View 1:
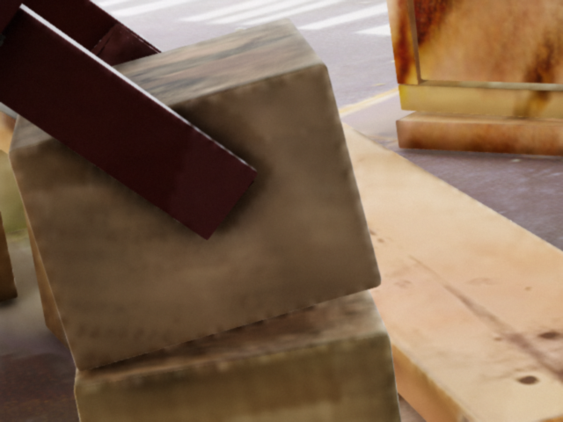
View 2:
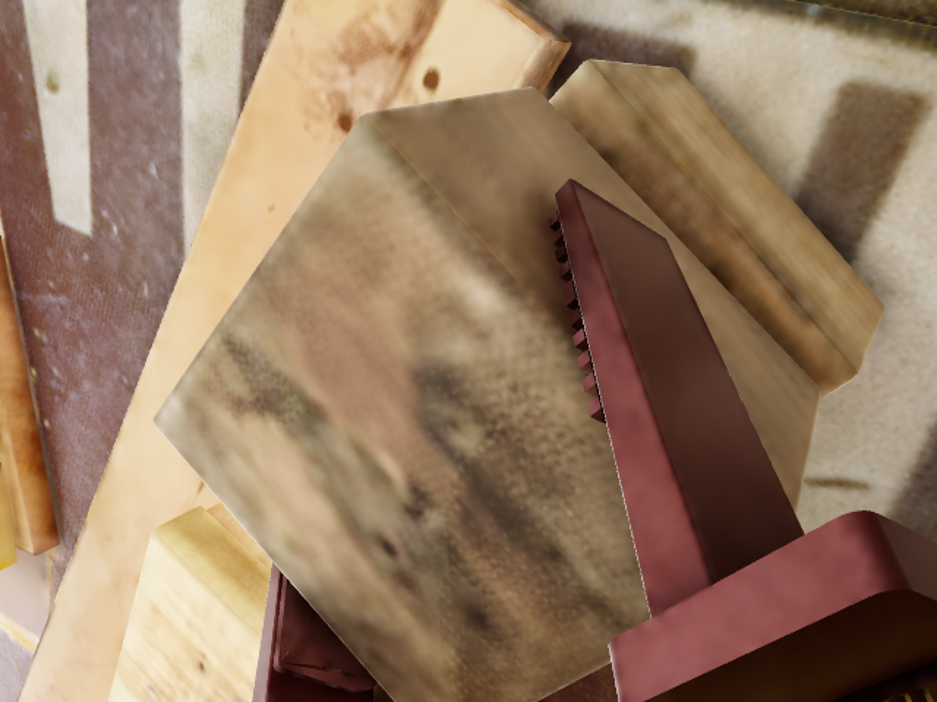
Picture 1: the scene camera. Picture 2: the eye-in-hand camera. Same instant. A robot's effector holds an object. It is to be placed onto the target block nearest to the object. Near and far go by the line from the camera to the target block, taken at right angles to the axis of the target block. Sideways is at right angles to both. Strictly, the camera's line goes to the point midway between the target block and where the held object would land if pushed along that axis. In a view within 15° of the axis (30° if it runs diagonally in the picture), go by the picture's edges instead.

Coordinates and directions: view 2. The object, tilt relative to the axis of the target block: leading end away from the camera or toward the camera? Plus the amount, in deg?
1 deg away
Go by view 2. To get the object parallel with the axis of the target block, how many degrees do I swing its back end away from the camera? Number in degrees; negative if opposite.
1
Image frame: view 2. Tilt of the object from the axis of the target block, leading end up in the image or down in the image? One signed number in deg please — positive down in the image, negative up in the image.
-6
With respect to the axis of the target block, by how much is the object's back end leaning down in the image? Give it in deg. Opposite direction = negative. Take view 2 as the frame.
6
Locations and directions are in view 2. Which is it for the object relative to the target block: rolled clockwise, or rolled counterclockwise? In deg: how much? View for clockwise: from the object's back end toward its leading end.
1 deg counterclockwise
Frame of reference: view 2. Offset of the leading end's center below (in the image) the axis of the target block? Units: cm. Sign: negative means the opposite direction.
0.09
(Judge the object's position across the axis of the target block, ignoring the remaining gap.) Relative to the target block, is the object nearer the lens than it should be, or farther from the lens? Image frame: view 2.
Farther
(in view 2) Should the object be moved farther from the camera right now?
No
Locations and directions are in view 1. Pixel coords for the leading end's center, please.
[220, 283]
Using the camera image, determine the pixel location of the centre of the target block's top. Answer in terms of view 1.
[223, 308]
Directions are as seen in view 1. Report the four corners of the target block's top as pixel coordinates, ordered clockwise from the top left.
[83, 286], [349, 242], [390, 333], [72, 387]
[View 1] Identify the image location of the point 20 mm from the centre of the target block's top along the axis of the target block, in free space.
[213, 243]
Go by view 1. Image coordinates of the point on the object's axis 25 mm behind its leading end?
[197, 205]
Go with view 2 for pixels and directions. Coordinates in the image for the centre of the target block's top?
[576, 330]
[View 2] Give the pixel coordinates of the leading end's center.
[547, 351]
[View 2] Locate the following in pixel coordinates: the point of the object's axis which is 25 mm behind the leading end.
[503, 392]
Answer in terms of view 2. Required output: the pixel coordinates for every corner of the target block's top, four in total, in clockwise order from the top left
[585, 54], [860, 376], [568, 557], [371, 297]
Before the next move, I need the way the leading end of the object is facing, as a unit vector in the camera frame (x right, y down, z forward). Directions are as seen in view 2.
[0.45, -0.34, 0.83]
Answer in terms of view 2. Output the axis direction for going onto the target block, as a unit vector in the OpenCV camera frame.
[0.52, -0.26, 0.81]
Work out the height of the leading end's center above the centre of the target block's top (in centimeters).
0.54
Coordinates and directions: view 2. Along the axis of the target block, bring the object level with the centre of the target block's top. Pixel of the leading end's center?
[557, 345]
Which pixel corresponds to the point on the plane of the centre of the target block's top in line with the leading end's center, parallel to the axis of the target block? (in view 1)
[223, 300]
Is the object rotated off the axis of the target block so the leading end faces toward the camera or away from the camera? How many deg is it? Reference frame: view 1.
0 deg
